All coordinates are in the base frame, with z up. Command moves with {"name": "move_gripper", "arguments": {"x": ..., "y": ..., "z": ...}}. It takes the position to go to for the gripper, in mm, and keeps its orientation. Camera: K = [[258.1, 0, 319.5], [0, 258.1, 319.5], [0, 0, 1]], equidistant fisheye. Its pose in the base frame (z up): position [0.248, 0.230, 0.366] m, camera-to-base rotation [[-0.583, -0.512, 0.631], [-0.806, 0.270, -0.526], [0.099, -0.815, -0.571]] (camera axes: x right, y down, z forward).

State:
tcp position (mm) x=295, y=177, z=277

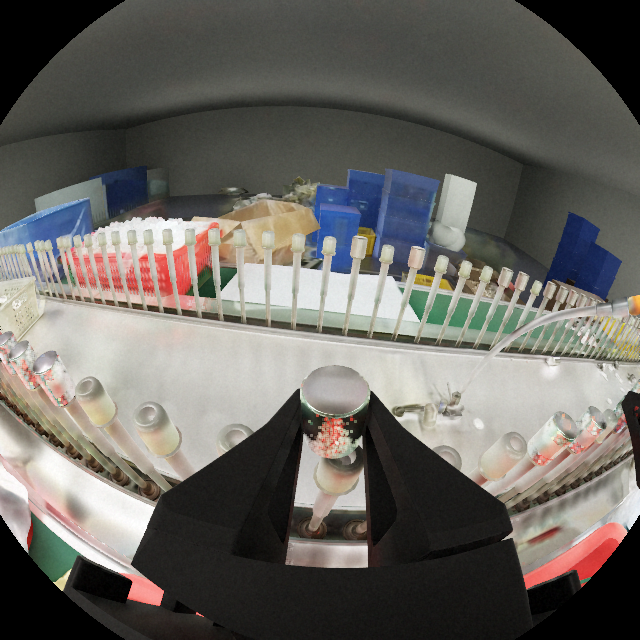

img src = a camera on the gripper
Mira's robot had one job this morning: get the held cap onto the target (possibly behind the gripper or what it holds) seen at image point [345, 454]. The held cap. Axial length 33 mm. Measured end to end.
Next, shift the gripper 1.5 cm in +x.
{"name": "move_gripper", "arguments": {"x": 310, "y": 177, "z": 277}}
